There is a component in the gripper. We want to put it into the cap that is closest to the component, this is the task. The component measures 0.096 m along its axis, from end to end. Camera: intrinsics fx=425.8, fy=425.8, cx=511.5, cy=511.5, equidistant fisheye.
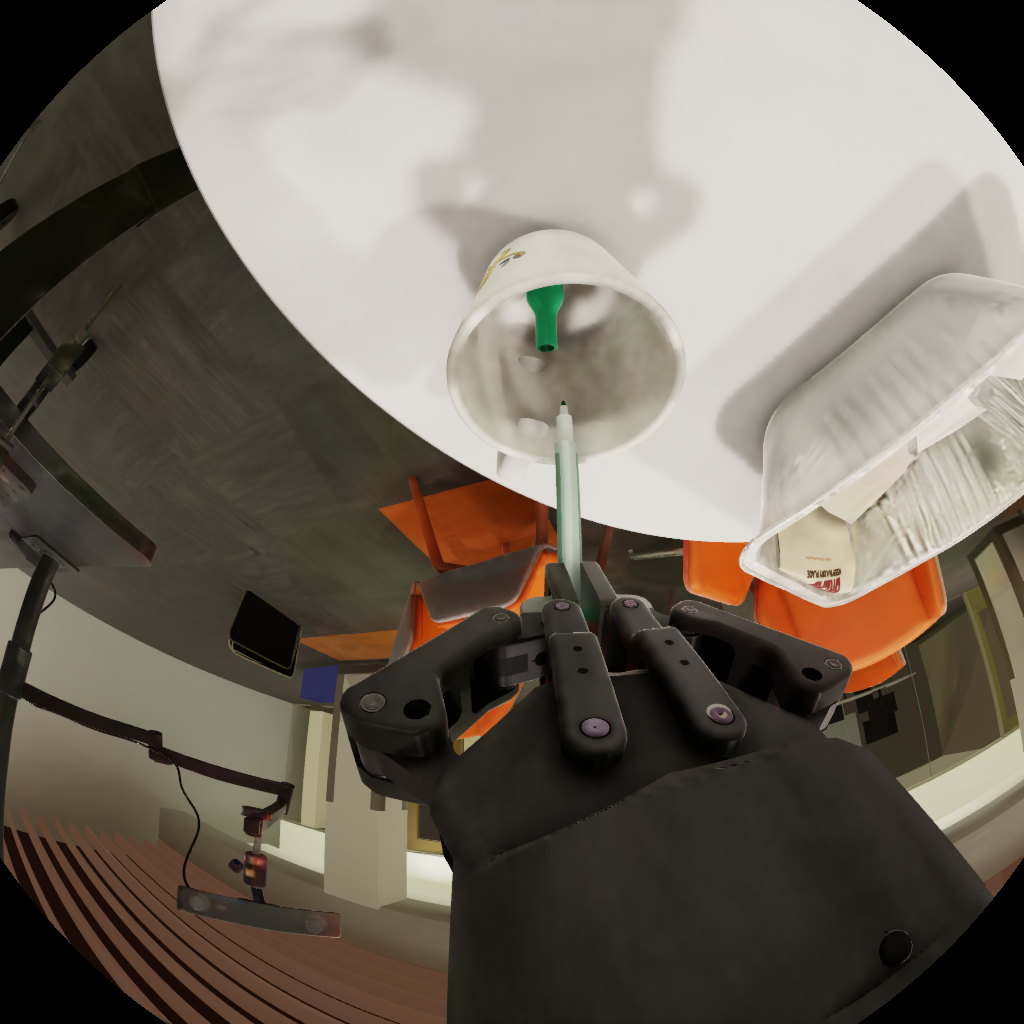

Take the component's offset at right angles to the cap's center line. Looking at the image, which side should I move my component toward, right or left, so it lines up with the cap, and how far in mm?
Left, 6.7 mm

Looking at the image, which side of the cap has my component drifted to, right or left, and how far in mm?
Right, 6.7 mm

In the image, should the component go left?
Yes

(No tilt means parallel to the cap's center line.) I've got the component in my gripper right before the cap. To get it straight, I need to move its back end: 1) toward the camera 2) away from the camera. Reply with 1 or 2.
2

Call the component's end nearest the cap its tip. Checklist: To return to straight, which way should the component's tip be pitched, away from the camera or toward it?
The tip should be pitched 9° toward the camera.
